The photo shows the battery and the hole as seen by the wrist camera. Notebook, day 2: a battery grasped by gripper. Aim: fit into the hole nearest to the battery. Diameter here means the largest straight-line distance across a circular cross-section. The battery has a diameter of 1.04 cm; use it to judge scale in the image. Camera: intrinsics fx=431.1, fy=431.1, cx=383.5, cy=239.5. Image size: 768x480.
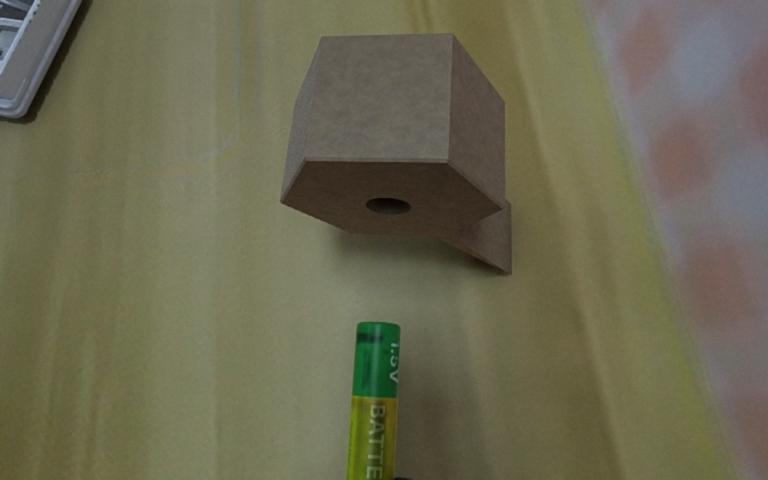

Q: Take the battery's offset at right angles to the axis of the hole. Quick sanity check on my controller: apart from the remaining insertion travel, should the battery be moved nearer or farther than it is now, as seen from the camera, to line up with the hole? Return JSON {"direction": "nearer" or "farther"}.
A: {"direction": "nearer"}

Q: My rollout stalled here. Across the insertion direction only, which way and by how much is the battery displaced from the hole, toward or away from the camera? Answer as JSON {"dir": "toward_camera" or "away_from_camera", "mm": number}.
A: {"dir": "away_from_camera", "mm": 2.9}
